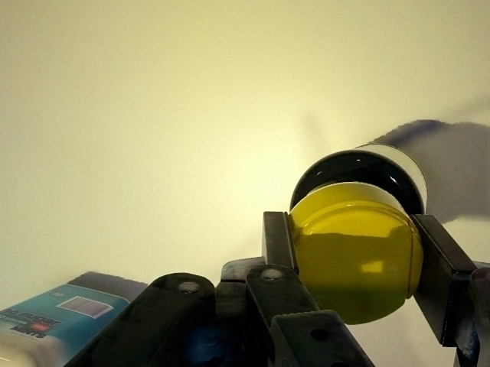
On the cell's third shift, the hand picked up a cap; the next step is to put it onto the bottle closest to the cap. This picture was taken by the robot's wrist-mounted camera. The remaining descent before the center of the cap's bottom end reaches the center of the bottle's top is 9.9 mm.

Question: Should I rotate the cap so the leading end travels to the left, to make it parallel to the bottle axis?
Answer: No
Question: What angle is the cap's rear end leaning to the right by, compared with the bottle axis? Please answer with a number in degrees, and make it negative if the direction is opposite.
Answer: 19
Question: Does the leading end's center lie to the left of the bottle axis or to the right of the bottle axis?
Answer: Right
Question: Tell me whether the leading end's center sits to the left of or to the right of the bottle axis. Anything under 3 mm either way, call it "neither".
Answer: neither
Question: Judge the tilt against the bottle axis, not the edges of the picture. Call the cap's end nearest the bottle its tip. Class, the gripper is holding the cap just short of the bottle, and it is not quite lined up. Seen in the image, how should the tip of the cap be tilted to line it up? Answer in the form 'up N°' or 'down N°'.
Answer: down 21°
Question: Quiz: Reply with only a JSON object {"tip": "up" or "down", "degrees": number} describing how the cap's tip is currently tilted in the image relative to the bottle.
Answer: {"tip": "up", "degrees": 21}
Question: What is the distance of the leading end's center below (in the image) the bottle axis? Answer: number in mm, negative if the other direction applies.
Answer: 1.3
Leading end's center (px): (344, 239)
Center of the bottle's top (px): (342, 229)
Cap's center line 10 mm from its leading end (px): (351, 258)
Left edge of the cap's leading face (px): (280, 247)
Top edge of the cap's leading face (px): (350, 181)
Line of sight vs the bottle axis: 14°
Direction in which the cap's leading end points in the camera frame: [-0.02, -0.45, 0.89]
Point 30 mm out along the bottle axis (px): (325, 249)
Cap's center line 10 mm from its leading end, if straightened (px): (339, 246)
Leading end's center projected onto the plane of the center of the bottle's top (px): (349, 234)
